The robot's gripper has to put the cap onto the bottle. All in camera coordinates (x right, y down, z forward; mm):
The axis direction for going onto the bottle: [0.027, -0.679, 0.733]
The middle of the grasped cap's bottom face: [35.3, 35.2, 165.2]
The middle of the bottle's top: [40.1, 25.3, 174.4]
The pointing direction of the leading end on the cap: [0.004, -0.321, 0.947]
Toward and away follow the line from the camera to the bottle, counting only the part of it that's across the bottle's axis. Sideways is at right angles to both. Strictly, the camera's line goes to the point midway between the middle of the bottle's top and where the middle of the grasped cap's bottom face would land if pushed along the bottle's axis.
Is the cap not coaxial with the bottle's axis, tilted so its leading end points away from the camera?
yes

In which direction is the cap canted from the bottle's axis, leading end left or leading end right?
left

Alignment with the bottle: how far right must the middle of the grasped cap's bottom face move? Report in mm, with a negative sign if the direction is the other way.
4
